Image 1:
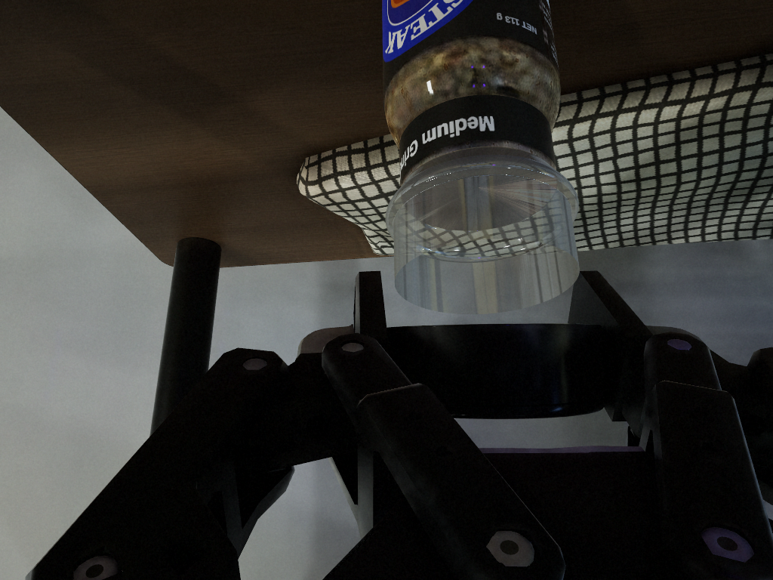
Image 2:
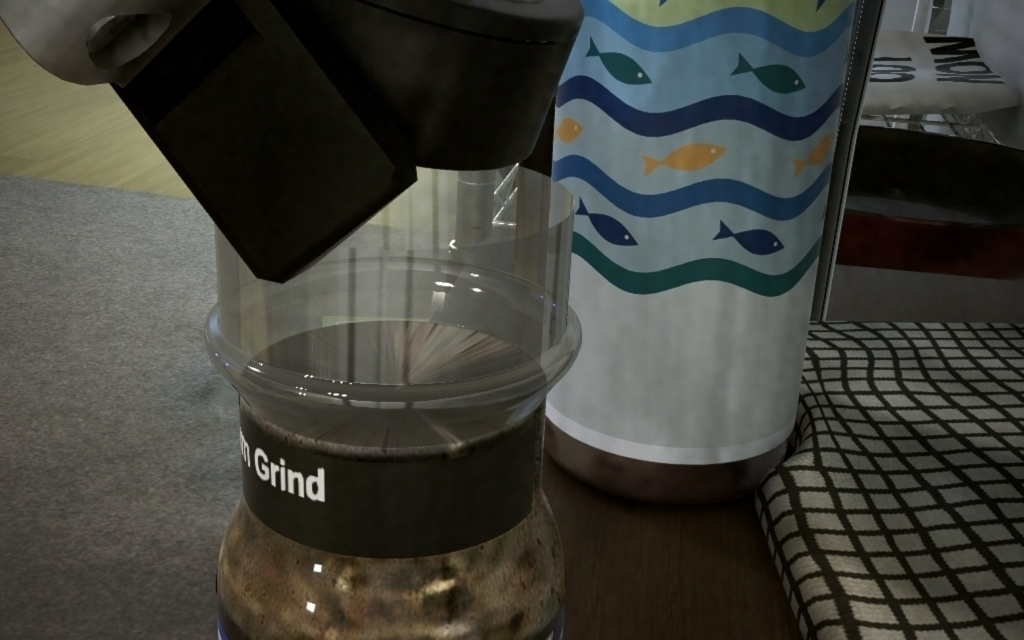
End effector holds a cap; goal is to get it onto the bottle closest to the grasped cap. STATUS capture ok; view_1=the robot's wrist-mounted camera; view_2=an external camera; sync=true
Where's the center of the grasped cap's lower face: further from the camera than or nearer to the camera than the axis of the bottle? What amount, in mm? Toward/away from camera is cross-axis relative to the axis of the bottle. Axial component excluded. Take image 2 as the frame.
1.4 mm further
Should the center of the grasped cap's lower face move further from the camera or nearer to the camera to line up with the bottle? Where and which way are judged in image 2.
nearer
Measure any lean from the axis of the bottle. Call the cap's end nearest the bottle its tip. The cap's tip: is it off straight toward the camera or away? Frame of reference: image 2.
Away, by 7°.
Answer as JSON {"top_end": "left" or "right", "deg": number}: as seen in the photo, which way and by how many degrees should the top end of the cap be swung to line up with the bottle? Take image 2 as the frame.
{"top_end": "left", "deg": 17}
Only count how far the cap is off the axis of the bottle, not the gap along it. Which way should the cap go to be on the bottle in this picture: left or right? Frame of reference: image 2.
right
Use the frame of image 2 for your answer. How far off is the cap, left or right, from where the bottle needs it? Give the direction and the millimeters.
6.7 mm left
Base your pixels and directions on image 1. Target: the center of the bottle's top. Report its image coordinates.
x=480, y=223
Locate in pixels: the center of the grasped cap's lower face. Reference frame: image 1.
x=488, y=327
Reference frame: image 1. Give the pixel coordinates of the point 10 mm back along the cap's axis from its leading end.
x=489, y=368
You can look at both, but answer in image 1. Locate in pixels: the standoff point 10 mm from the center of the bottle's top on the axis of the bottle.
x=483, y=256
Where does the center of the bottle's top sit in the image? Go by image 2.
x=395, y=313
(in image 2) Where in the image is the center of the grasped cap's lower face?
x=345, y=77
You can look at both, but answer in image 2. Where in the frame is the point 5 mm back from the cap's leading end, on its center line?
x=357, y=40
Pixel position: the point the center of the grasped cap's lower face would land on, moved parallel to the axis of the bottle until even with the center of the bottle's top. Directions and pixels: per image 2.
x=347, y=309
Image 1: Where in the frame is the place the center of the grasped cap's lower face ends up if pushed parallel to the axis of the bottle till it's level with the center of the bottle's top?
x=479, y=211
